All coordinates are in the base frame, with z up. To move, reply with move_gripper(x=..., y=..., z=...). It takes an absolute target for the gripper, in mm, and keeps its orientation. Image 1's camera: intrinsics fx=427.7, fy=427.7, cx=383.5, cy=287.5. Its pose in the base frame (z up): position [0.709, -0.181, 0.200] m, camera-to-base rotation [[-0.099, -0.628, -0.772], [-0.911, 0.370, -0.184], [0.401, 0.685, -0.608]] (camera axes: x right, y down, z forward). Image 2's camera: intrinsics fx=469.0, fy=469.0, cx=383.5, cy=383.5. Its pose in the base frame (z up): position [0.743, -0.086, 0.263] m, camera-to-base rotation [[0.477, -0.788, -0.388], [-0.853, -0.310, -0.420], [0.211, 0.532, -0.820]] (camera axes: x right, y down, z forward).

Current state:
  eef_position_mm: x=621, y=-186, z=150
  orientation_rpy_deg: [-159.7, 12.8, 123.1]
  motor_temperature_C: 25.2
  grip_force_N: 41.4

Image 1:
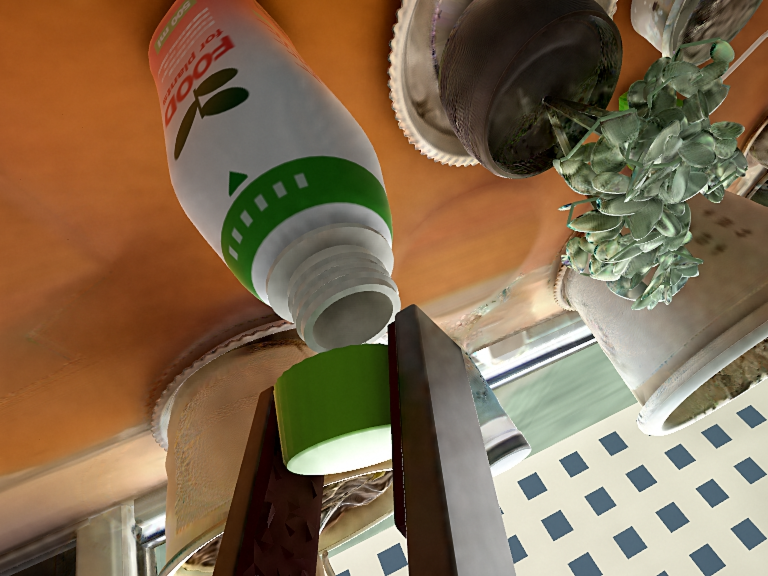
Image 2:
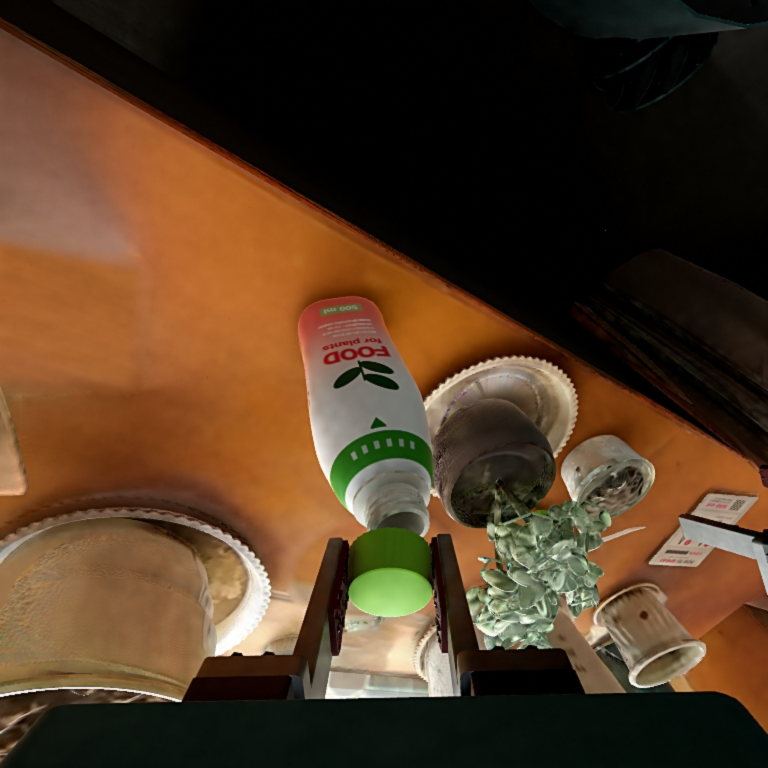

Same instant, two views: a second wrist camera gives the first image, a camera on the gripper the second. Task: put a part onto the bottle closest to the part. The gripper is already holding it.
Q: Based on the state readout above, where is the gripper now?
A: x=621, y=-186, z=150
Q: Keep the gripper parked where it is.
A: move_gripper(x=621, y=-186, z=150)
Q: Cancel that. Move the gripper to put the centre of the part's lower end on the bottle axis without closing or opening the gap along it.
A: move_gripper(x=623, y=-193, z=150)
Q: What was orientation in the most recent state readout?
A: [-159.7, 12.8, 123.1]
